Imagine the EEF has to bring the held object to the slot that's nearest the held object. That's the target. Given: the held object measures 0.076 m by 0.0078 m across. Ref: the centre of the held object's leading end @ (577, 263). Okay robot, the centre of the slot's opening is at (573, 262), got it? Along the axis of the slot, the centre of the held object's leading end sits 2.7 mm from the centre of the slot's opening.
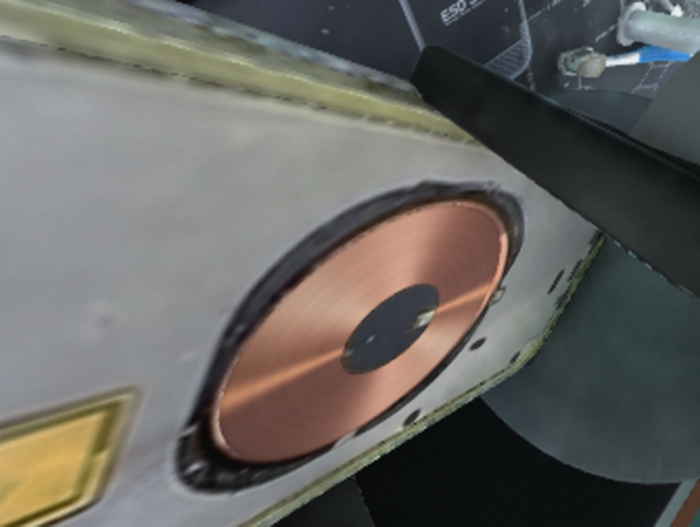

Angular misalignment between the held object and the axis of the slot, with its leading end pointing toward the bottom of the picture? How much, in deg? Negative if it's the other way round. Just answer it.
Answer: +2

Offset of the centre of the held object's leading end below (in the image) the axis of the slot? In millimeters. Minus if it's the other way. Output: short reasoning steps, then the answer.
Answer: Leading end at (577, 263), slot at (573, 262)
Gap along the axis ≈ 2.7 mm
Pushed straight in, it lands at (579, 261)
Its miss has a component of 1.6 px toward the top of the picture
Scale that way ≈ 3.19 px/mm
Offset = 1.6 / 3.19 = 0.5 mm
Answer: -0.5

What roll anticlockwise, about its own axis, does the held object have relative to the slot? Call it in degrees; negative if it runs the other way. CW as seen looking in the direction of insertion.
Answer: -1

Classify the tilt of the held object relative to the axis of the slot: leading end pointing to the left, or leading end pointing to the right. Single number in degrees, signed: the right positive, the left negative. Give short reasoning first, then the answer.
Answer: Leading end at (577, 263)
50 mm back along its center line: (481, 289)
If it were straight, that would be at (524, 304)
The difference has a component of 45.0 px to the left
At about 4.43 px/mm, that's 45.0 / 4.43 = 10.2 mm
Its rear end leans asin(10.2 / 50) = 12° that way, so its leading end points to the right
Answer: +12

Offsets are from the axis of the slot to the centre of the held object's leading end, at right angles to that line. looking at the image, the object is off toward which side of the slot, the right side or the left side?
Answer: the right side

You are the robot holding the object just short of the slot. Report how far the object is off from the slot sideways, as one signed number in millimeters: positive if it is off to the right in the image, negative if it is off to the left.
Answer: +2.0 mm
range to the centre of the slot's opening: 13.1 cm
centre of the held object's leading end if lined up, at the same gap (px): (571, 264)
